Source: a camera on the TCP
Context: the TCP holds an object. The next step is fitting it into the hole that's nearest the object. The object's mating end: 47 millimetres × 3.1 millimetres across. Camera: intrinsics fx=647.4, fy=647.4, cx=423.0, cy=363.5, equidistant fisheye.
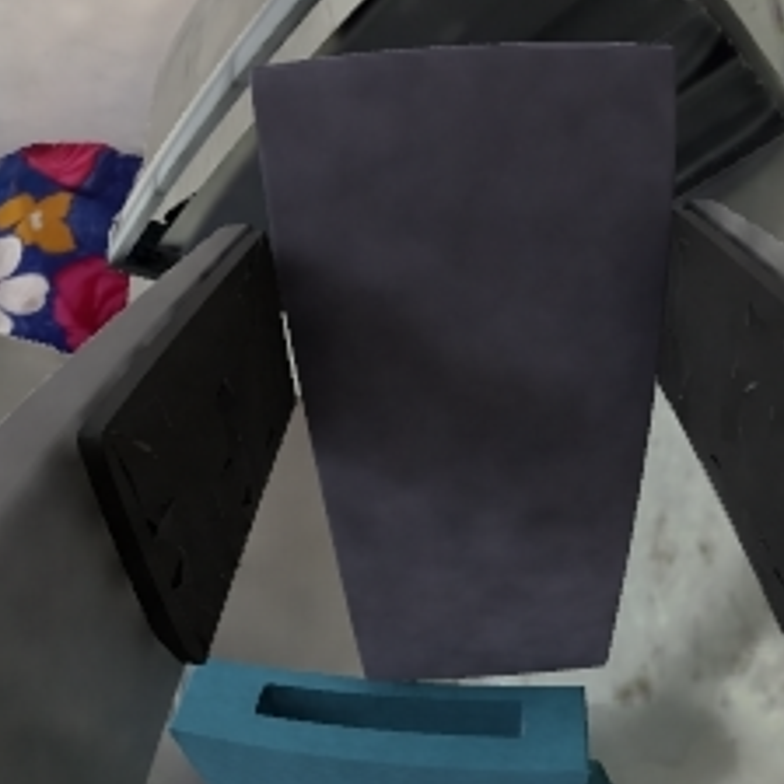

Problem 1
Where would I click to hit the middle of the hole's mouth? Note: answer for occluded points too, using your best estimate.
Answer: [387, 712]
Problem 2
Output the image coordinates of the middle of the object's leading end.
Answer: [486, 673]
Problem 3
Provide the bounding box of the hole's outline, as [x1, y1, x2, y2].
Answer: [253, 681, 525, 737]
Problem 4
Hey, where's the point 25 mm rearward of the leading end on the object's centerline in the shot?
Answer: [486, 592]
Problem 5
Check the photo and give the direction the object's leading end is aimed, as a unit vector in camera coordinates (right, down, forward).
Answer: [0.07, 0.87, 0.49]
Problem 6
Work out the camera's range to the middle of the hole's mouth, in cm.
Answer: 13.0 cm
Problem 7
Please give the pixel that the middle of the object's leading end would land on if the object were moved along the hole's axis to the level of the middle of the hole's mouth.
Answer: [486, 682]
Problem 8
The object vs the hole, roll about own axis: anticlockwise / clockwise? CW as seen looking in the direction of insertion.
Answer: Anticlockwise
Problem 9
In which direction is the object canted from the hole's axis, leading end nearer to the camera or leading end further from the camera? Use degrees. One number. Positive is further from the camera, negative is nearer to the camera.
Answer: 1
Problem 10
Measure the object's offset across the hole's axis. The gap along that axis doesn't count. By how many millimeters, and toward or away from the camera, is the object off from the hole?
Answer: 5 mm away from the camera.
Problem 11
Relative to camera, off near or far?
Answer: Far
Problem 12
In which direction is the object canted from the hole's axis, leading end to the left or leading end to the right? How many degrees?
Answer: 1° right
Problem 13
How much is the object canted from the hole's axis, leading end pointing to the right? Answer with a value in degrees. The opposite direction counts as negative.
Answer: 1
